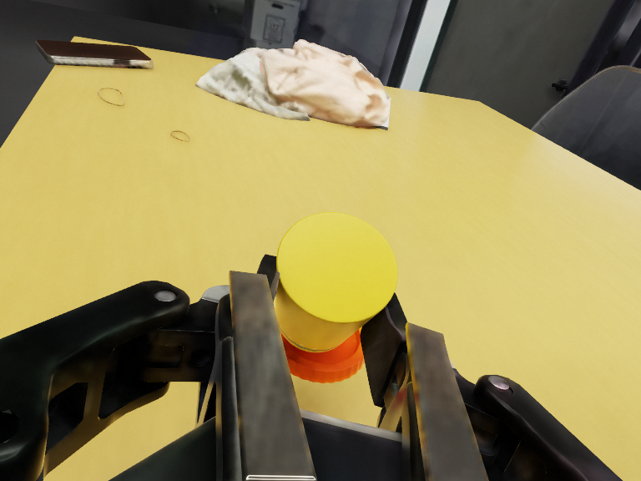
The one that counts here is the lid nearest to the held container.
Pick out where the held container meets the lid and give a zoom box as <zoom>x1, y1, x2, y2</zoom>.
<zoom>130, 140, 420, 430</zoom>
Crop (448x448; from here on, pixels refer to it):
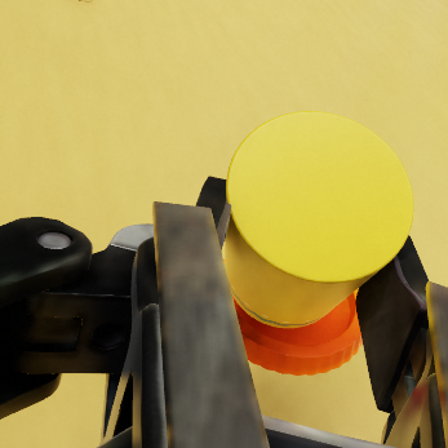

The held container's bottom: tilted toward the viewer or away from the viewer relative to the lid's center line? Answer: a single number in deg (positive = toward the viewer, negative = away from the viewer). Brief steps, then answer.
If it were straight, the held container would be seen about 47° from end-on
It's seen about 22° from end-on
Its upper end leans 47 - 22 = 25° toward the viewer, so its bottom points away from the viewer
Final answer: -25

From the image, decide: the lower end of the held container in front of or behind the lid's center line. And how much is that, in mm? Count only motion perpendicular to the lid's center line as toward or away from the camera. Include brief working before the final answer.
Bottom at (285, 268), lid at (293, 291)
Gap along the axis ≈ 13.9 mm
Pushed straight in, it lands at (275, 301)
Its miss has a component of 15.0 px toward the viewer
Scale that way ≈ 2.43 px/mm
Offset = 15.0 / 2.43 = 6.2 mm
Final answer: in front, 6.2 mm

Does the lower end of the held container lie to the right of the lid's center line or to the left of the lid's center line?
left
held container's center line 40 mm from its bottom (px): (314, 207)
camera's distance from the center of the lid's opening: 19.6 cm
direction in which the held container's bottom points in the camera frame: [-0.18, 0.50, 0.85]
